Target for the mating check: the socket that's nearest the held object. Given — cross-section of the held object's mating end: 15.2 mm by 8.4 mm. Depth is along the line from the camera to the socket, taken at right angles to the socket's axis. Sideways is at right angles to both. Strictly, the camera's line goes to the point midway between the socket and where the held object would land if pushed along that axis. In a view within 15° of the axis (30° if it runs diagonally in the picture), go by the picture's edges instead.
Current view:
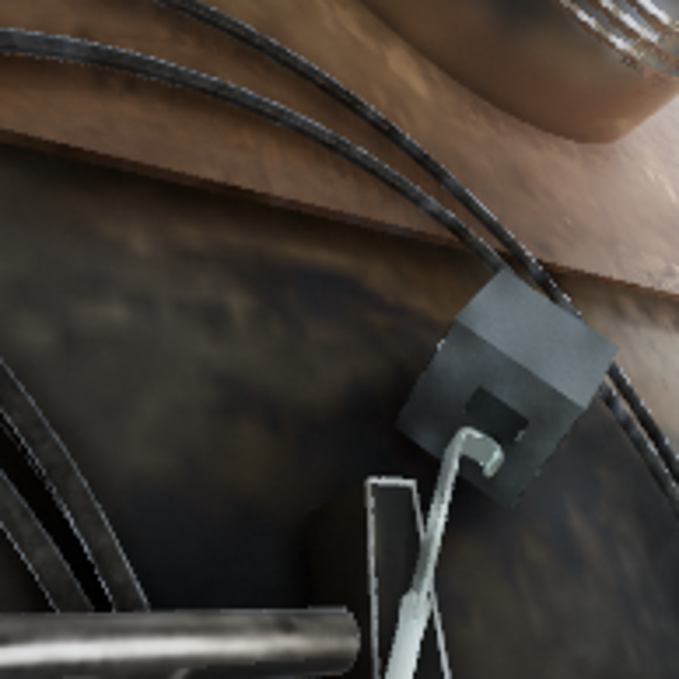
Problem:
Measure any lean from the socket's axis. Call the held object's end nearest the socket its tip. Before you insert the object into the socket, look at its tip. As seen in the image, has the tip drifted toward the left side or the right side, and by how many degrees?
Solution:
The left side, 15 degrees
